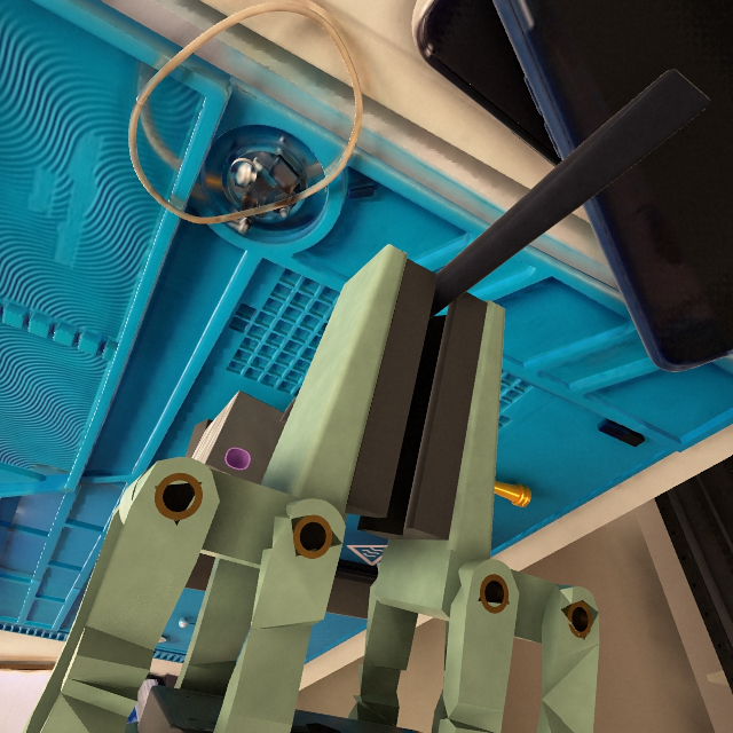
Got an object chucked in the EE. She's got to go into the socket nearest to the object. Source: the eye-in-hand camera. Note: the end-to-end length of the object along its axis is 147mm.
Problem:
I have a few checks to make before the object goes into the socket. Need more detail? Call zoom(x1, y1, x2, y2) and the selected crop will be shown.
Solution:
zoom(200, 380, 320, 500)
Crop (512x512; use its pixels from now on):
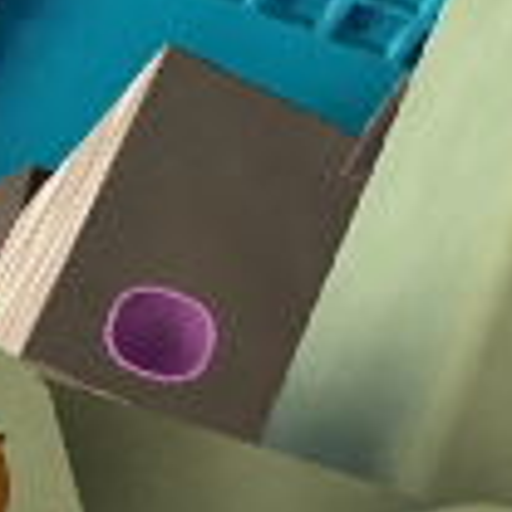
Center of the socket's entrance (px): (160, 333)
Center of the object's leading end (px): (345, 177)
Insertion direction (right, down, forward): [-0.49, 0.39, 0.78]
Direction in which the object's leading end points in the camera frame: [-0.48, 0.37, 0.79]
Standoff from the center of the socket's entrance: 31 mm
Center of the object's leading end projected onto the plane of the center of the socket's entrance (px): (219, 283)
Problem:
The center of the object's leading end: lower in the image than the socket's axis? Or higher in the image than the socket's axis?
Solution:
Higher
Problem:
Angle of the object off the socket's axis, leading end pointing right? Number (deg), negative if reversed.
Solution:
+0.2
